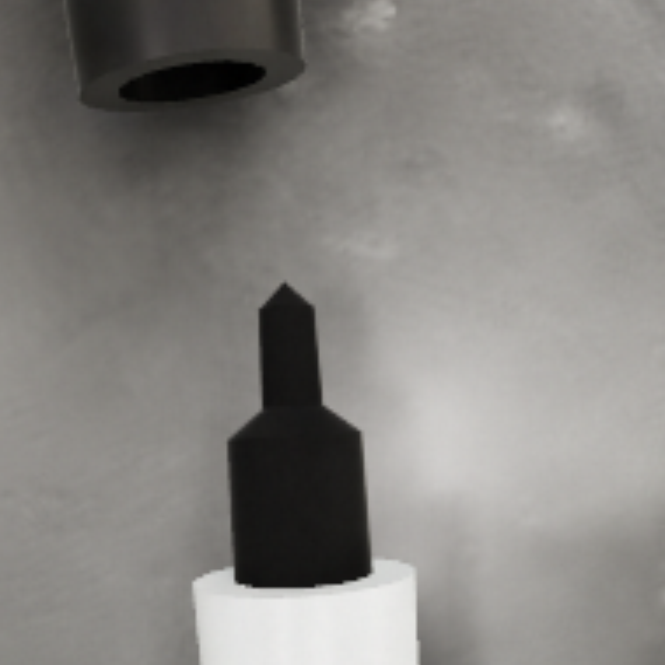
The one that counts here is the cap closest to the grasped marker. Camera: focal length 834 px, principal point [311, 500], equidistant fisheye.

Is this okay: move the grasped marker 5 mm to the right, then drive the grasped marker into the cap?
Not yet. That move goes the wrong way. Swing the grasped marker's back end 4° to the right and 10° away from the viewer, pivoting on its leading end. Shift the grasped marker 5 mm to the left. Then guide it straight in.
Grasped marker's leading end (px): [284, 281]
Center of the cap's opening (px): [192, 82]
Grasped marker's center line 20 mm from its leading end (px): [302, 561]
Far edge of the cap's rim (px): [197, 98]
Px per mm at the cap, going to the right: 14.2
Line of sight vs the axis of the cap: 76°
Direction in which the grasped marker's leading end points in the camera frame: [-0.06, -0.99, -0.08]
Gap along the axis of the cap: 15 mm
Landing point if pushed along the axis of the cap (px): [256, 75]
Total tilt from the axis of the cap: 11°
